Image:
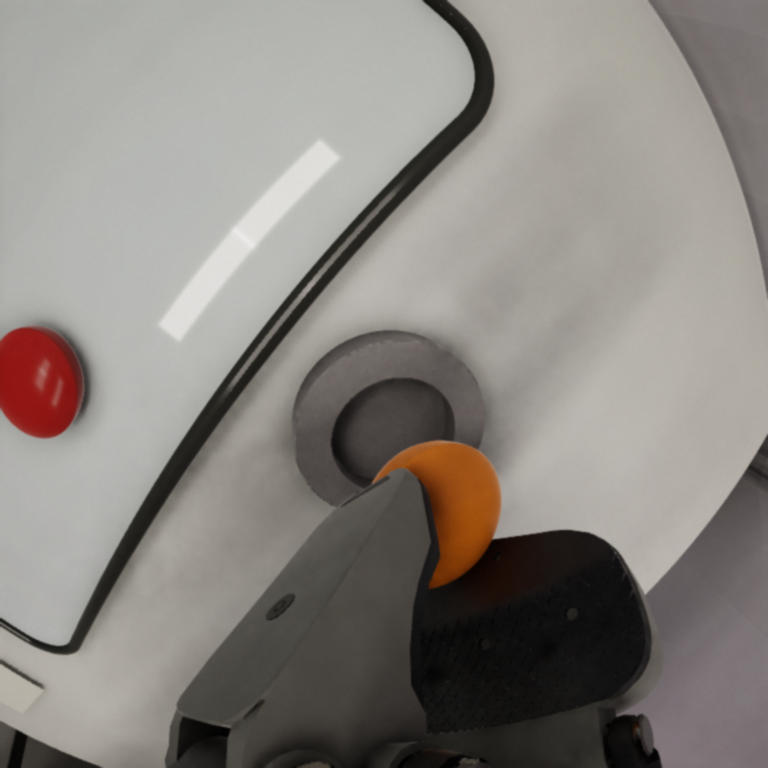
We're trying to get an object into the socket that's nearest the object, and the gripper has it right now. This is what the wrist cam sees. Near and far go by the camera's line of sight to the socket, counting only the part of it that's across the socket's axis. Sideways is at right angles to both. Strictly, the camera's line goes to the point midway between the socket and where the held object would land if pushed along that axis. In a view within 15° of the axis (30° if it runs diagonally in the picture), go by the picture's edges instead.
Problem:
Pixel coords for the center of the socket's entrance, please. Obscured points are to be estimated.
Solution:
[395, 438]
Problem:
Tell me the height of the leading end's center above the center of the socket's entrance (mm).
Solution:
28 mm
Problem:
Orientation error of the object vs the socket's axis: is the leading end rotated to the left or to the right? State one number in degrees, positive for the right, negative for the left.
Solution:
-19.2
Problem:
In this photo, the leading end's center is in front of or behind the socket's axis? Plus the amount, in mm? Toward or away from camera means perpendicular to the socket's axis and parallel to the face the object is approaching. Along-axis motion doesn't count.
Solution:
behind, 1 mm
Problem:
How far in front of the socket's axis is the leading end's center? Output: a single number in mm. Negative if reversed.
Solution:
-1
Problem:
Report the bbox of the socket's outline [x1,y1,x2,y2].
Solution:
[331, 377, 455, 491]
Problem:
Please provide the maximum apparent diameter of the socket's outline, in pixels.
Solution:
128 px
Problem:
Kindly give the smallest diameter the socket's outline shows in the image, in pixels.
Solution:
108 px
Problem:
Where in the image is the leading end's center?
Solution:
[425, 510]
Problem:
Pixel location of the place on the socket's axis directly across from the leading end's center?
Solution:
[433, 502]
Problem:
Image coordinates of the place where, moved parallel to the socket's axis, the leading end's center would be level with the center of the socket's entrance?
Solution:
[389, 444]
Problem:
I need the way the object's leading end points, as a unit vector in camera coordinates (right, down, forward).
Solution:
[-0.46, -0.05, 0.89]
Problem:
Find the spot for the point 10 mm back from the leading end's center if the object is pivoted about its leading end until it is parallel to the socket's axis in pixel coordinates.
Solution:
[443, 541]
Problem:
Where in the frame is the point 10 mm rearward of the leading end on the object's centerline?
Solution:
[455, 526]
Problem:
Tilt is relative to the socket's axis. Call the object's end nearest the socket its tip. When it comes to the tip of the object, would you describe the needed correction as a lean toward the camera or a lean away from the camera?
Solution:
Toward
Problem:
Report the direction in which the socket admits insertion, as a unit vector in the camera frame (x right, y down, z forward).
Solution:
[-0.25, -0.34, 0.91]
